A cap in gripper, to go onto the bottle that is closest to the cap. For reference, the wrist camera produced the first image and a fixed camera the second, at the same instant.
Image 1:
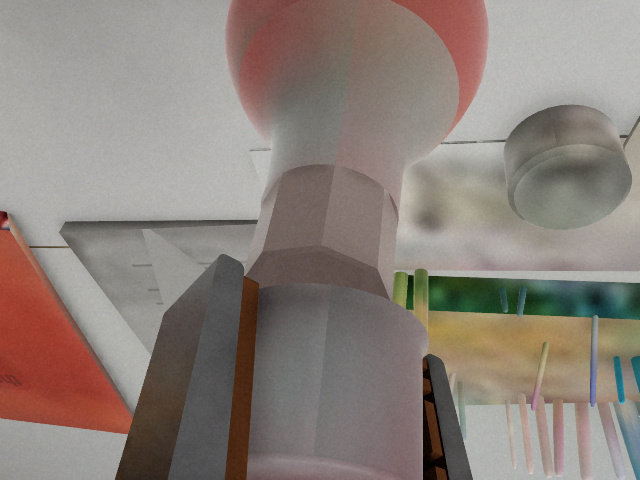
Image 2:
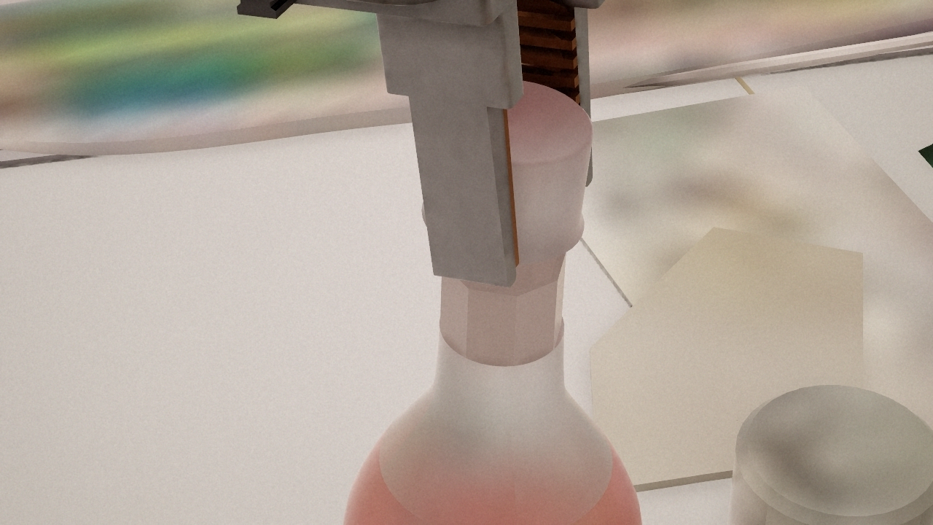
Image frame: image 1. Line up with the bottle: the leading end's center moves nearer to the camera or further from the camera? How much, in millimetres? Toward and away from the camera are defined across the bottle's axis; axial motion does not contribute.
0 mm
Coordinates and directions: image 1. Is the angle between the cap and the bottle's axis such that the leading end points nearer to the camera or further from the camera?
Nearer
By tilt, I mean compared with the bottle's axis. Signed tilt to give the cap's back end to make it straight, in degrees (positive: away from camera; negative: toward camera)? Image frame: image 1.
-5°
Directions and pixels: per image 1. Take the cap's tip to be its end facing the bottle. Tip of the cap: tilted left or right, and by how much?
Left by 2°
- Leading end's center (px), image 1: [323, 338]
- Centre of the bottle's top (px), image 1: [315, 293]
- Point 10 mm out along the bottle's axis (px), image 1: [306, 347]
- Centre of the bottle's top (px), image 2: [504, 256]
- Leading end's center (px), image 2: [503, 216]
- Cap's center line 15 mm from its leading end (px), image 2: [511, 151]
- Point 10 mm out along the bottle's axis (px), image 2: [506, 215]
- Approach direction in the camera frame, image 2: [-0.03, 0.78, 0.62]
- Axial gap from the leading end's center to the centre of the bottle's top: 8 mm
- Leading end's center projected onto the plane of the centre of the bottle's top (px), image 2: [501, 249]
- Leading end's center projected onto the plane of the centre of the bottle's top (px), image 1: [329, 295]
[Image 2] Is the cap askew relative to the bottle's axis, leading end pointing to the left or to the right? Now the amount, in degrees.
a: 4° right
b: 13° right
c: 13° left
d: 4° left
d
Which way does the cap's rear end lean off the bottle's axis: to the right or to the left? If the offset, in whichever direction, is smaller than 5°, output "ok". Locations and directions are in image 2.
ok
